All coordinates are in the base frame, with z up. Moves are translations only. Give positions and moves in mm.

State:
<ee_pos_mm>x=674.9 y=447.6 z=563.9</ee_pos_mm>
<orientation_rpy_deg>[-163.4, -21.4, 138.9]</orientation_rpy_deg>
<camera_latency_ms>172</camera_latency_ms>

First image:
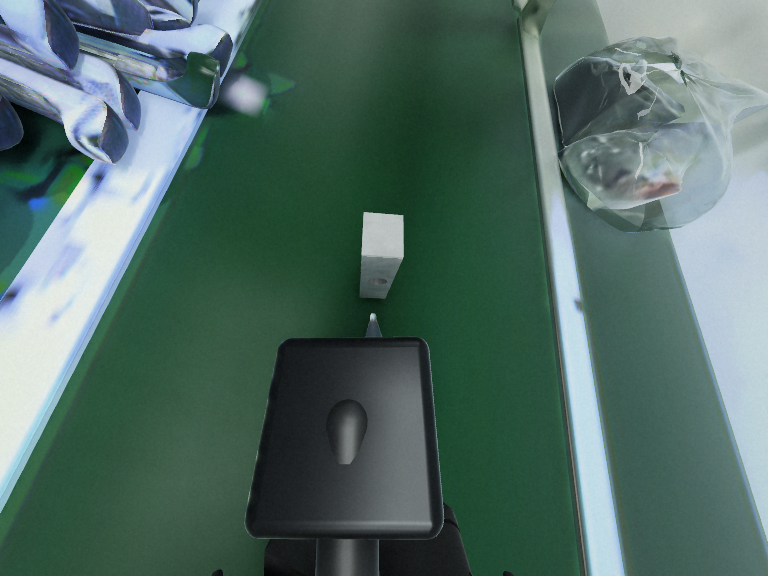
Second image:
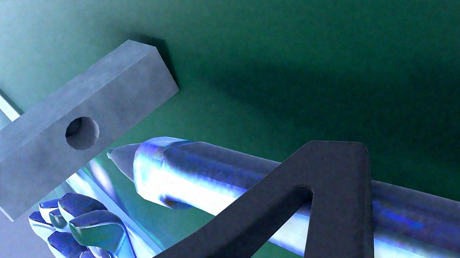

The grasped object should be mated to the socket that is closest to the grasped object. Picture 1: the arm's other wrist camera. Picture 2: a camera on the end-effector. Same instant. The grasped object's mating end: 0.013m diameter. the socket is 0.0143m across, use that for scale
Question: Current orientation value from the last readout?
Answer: [-163.4, -21.4, 138.9]
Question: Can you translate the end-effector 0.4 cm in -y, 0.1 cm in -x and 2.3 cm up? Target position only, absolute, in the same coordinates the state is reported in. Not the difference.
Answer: x=673.9 y=443.6 z=586.9
